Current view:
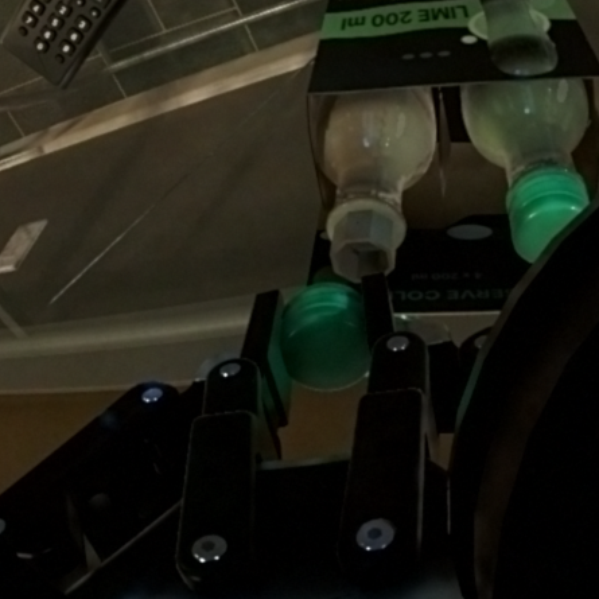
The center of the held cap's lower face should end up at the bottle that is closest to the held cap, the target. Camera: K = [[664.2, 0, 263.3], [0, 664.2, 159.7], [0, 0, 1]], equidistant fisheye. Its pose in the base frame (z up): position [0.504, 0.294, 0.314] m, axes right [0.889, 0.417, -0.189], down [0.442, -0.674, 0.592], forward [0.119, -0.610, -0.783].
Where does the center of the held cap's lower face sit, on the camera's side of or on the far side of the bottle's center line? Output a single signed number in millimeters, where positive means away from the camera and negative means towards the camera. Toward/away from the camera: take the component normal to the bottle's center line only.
-2.9
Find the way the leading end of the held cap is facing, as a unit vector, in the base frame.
[0.04, -0.30, -0.95]
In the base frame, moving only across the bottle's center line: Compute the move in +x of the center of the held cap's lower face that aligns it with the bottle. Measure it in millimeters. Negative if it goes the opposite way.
8.3
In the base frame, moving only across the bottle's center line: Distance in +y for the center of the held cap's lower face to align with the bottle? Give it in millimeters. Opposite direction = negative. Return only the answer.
0.6
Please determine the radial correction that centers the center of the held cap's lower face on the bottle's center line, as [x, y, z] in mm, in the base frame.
[8.3, 0.6, 0.0]
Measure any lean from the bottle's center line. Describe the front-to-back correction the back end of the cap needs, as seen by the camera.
Leaning away from the camera
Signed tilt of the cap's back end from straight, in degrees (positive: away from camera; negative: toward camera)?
-17°
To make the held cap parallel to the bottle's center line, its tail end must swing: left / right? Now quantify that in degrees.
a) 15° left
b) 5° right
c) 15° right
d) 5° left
d
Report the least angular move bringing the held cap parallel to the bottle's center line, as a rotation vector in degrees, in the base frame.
[17, 2, 0]
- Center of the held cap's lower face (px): (327, 320)
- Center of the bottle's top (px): (362, 261)
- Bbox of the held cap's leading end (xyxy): [281, 281, 373, 356]
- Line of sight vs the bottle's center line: 45°
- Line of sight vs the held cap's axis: 34°
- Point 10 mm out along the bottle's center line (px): (359, 284)
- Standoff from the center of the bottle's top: 28.1 mm
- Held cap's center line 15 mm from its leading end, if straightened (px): (320, 363)
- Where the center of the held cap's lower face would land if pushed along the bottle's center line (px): (338, 251)
